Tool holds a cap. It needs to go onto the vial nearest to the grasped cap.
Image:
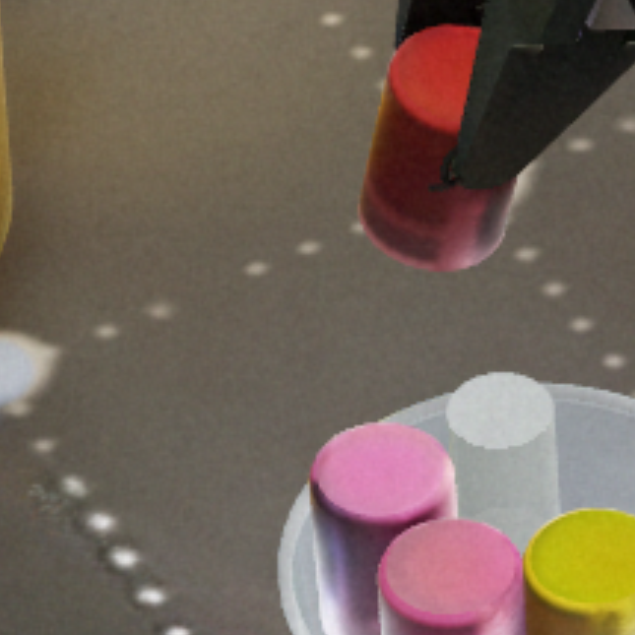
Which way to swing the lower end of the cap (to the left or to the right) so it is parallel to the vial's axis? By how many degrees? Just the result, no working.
right, 11.3°
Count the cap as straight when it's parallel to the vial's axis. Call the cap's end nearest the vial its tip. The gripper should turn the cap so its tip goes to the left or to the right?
So the tip goes to the right.
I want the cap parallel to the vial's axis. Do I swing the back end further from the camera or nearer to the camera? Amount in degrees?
further, 4.6°
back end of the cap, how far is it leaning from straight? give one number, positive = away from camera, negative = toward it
-4.6°
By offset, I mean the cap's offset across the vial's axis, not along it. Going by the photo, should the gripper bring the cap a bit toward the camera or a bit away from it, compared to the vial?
A bit away from the camera, 2 mm.
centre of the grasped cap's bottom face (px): [431, 216]
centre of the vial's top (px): [500, 410]
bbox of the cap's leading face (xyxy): [359, 161, 504, 271]
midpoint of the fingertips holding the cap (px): [447, 136]
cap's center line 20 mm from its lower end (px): [458, 95]
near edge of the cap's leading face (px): [434, 271]
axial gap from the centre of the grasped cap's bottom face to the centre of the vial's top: 0.034 m
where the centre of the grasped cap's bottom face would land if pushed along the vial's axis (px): [446, 425]
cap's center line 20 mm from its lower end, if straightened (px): [422, 85]
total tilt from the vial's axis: 12.2°
